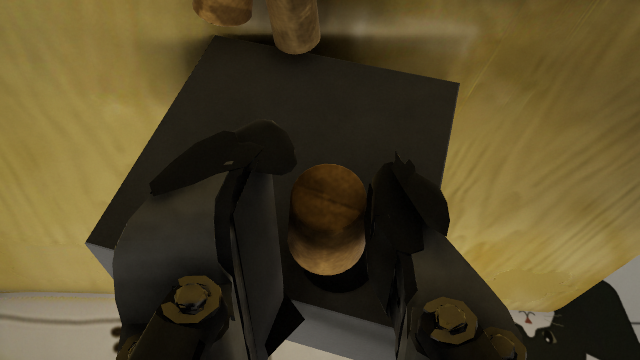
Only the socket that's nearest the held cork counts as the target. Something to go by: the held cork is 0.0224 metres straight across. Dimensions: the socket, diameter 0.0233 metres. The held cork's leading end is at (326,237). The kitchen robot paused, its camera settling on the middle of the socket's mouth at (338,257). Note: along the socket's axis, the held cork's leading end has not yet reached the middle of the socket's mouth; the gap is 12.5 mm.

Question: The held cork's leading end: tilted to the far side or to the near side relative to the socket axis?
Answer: far side

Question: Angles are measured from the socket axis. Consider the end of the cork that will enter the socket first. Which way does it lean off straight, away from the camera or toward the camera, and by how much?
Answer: Away from the camera, 10.6°
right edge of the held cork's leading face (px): (365,239)
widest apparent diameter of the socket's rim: 76 px
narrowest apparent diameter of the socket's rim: 69 px
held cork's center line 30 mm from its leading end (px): (328,197)
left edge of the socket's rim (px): (300,255)
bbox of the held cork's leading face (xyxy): [287, 201, 365, 275]
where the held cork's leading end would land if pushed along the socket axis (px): (326,256)
